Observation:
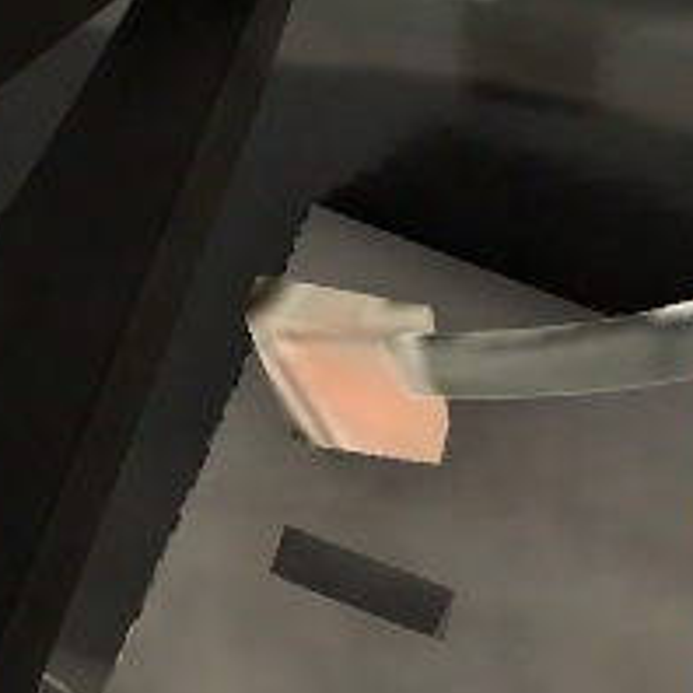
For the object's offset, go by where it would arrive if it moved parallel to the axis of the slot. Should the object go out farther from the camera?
No

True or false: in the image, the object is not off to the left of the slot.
False

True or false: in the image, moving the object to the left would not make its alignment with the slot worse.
False

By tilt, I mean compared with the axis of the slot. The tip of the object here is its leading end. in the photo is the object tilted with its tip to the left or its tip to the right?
right

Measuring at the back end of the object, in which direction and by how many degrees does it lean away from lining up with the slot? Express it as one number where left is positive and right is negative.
+11°

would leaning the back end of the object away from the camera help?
yes
